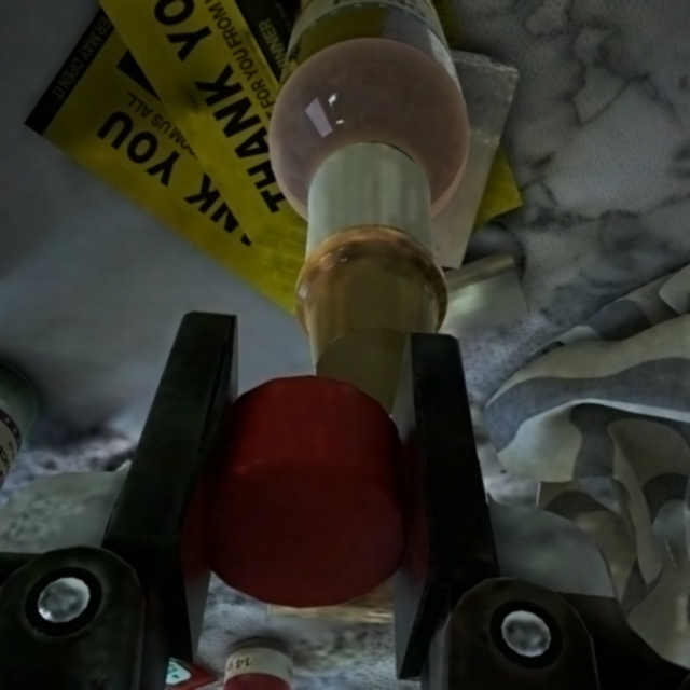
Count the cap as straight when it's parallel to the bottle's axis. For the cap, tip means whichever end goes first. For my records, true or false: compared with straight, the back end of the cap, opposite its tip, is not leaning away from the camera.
True

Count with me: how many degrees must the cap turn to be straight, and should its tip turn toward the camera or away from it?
5 degrees, toward the camera.

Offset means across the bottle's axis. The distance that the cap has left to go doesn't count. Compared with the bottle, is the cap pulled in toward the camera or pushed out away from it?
Pulled in

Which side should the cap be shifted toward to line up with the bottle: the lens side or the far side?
the far side

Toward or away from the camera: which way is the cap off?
Toward the camera

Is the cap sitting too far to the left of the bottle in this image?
Yes

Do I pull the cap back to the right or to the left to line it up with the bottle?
right
